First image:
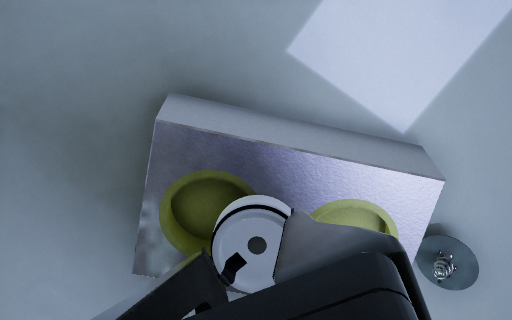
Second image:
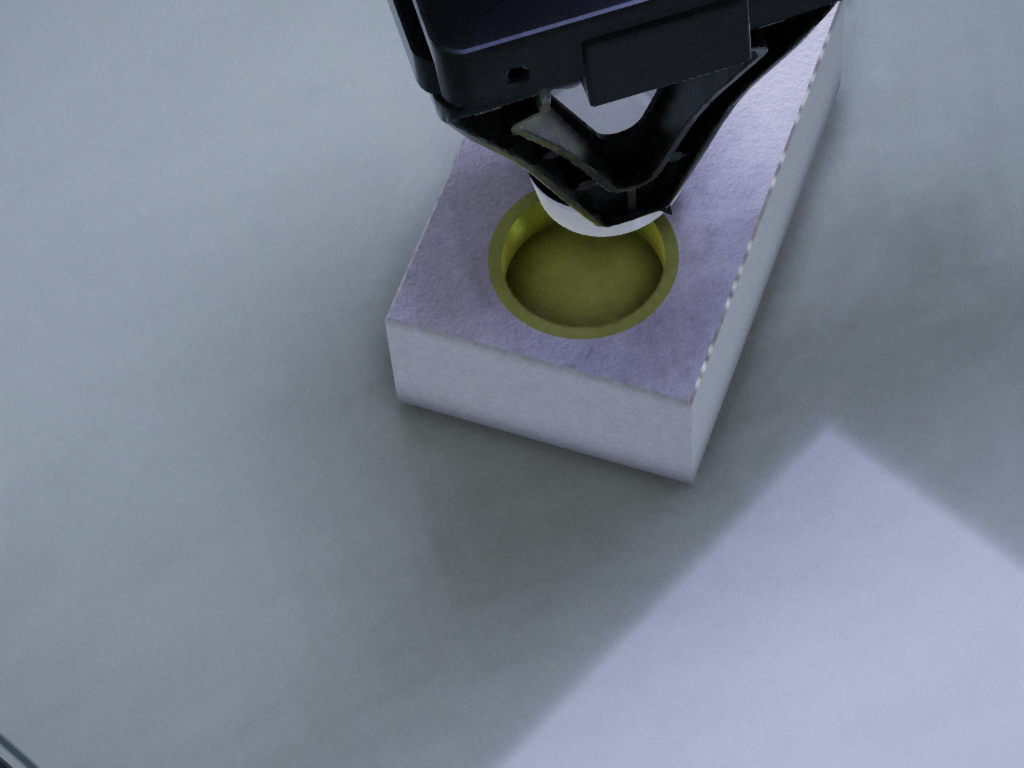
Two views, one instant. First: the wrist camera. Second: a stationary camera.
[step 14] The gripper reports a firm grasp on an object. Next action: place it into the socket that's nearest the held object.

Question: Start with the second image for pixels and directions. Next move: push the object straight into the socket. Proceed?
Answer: No. Swing the object's back end 10.6° right, pivoting on its leading end. Shift the object 5.8 mm left and 13.9 mm toward the camera. Then push it straight in.

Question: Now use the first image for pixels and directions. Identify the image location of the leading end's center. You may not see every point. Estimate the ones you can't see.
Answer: (258, 236)

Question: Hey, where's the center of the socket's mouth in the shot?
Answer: (211, 217)

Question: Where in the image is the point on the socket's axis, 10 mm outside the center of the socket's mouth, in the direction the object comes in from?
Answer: (208, 234)

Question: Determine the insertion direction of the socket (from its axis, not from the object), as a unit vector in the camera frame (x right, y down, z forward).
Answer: [0.01, -0.40, 0.92]

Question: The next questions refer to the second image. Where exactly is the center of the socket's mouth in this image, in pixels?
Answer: (583, 257)

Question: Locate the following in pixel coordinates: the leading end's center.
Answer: (612, 170)

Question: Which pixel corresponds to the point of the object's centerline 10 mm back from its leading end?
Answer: (599, 139)

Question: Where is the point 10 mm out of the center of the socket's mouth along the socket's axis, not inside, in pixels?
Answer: (581, 225)

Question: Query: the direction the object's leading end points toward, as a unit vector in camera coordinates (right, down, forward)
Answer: [0.23, 0.47, 0.85]

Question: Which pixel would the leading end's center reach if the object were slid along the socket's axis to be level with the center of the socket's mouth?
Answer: (613, 188)

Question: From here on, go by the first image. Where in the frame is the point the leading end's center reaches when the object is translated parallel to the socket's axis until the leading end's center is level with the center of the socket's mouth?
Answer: (258, 227)

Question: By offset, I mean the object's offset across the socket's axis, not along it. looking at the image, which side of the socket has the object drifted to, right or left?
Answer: right

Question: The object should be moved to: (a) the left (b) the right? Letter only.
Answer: a
